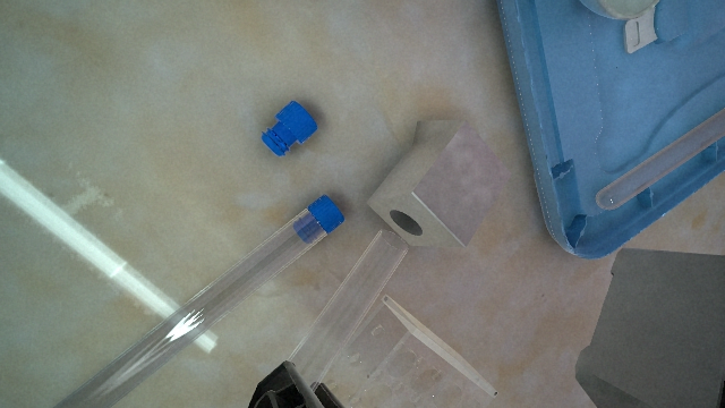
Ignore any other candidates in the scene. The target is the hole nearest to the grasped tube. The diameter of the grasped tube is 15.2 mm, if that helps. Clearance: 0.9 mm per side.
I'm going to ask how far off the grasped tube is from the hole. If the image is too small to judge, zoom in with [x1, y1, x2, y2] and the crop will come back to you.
[240, 170, 440, 370]
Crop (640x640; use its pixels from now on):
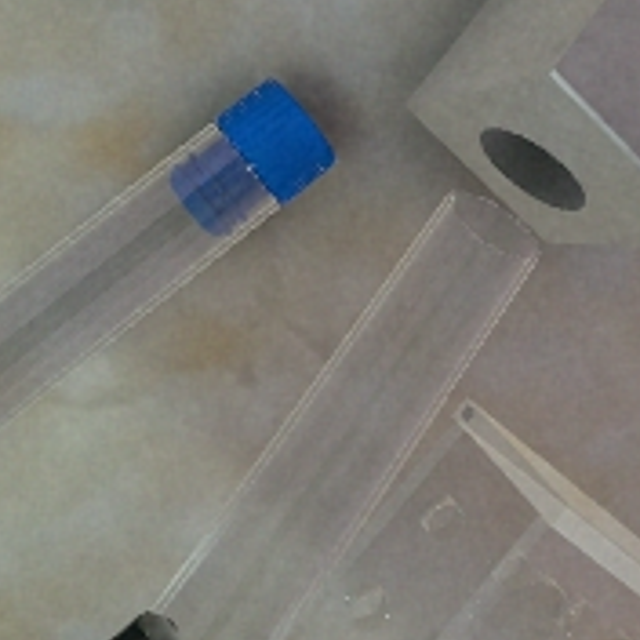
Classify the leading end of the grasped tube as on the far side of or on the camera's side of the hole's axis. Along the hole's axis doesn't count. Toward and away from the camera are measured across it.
Far side
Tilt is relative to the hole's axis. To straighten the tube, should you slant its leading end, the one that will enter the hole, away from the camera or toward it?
toward
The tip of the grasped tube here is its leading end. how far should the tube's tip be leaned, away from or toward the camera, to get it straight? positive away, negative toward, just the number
-3°
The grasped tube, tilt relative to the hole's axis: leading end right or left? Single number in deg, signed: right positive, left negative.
-1
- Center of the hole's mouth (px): (531, 170)
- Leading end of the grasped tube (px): (492, 226)
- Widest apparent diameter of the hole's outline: 126 px
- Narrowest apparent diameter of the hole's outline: 46 px
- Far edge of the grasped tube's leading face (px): (481, 242)
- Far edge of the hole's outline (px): (518, 187)
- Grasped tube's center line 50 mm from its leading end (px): (271, 547)
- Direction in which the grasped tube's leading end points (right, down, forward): [0.57, -0.73, 0.39]
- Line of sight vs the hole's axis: 68°
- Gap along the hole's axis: 7.9 mm
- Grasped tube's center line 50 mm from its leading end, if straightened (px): (264, 542)
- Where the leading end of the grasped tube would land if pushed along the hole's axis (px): (524, 183)
